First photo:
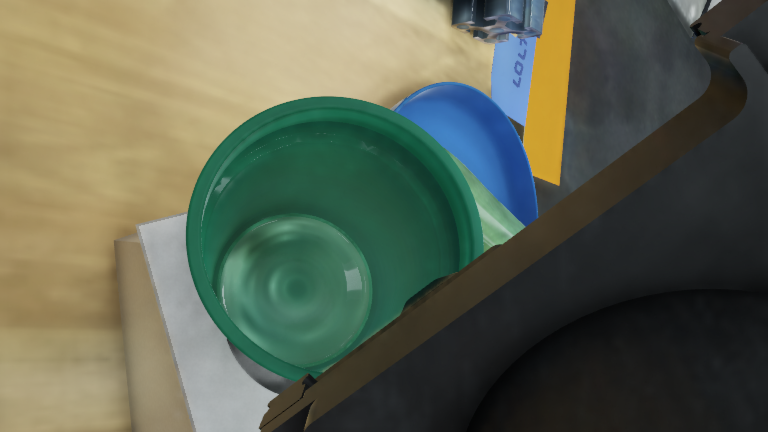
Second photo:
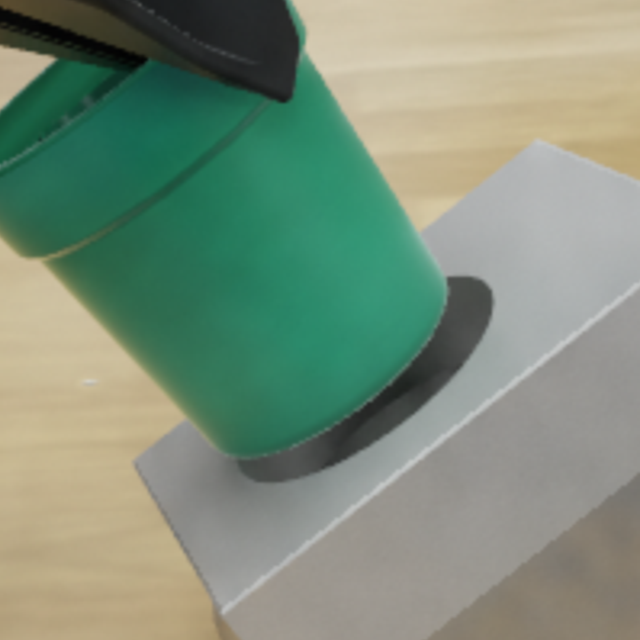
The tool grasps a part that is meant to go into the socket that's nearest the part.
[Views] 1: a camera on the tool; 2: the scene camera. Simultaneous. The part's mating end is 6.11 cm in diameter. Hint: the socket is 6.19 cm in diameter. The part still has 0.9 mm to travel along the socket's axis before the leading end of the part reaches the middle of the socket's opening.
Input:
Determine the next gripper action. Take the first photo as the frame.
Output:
Shift the part 5.5 mm right and 7.3 mm down in the image. Then slide it straight in.
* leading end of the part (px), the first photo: (296, 289)
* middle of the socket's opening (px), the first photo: (310, 310)
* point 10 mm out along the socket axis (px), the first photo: (316, 307)
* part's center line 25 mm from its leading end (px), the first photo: (307, 275)
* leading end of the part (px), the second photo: (336, 371)
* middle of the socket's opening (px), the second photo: (361, 377)
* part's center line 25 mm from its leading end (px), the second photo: (265, 279)
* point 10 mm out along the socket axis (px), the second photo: (333, 340)
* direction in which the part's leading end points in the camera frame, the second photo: [0.61, 0.73, 0.31]
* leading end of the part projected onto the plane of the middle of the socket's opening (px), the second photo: (338, 374)
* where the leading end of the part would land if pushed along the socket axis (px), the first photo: (296, 289)
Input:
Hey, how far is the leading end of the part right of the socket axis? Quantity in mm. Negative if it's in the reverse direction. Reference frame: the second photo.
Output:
-3.3
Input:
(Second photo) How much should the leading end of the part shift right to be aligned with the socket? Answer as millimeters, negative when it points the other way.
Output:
3.3
